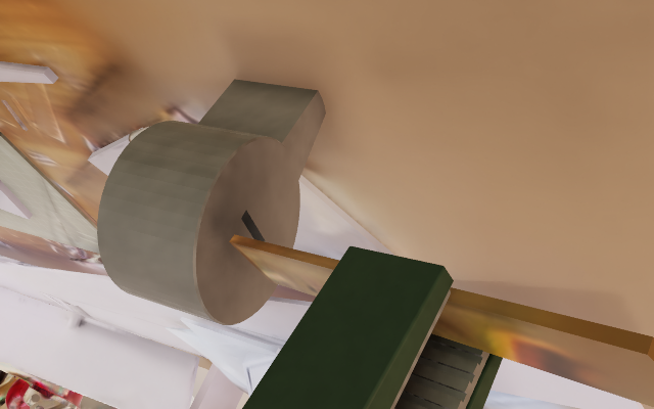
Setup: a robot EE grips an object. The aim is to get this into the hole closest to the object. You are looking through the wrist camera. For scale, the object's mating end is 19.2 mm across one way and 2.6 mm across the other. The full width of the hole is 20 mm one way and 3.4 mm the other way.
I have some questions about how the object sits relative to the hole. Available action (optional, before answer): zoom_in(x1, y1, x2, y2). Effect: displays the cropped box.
zoom_in(90, 70, 420, 400)
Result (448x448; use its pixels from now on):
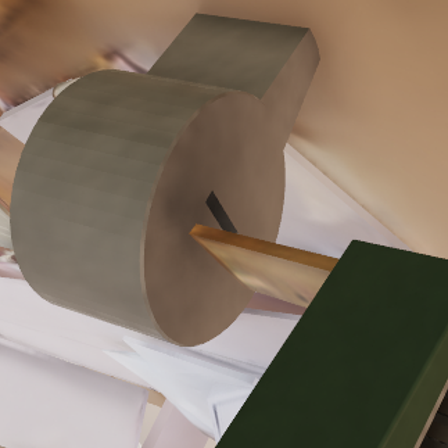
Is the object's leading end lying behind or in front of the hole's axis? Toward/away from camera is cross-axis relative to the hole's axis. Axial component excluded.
In front
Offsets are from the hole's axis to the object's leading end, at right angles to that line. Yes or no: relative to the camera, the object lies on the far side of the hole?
No
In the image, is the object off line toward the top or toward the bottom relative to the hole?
Toward the bottom
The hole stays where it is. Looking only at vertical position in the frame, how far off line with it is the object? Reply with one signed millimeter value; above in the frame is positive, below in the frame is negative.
-7.6 mm
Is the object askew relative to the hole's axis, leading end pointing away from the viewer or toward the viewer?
Away
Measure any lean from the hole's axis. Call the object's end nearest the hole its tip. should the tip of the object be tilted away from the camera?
no
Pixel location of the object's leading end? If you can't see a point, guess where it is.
(219, 256)
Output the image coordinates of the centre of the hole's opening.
(223, 220)
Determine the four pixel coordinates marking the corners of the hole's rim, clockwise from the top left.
(212, 189), (240, 236), (234, 248), (205, 202)
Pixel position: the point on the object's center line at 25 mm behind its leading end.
(307, 281)
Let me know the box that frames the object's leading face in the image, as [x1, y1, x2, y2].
[188, 223, 247, 286]
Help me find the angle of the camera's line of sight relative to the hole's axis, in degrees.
60 deg
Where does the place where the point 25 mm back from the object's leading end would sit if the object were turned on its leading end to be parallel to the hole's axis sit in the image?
(331, 286)
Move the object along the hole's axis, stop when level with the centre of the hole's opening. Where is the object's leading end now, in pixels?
(167, 242)
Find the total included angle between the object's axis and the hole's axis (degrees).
19 deg
